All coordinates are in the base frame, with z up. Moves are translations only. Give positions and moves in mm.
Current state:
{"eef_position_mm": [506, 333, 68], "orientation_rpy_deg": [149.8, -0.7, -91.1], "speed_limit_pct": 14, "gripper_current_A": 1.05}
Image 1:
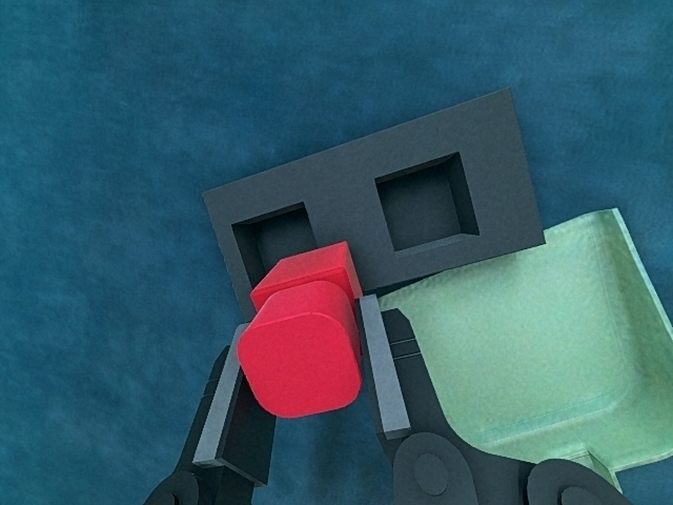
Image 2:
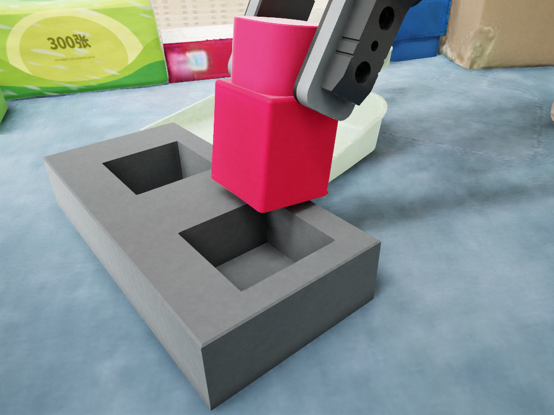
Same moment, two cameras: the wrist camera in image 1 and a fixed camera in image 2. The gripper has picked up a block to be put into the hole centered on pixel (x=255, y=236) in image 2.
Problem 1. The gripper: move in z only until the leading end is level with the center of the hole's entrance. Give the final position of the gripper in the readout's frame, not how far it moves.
[506, 333, 64]
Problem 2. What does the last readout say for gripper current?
1.05 A
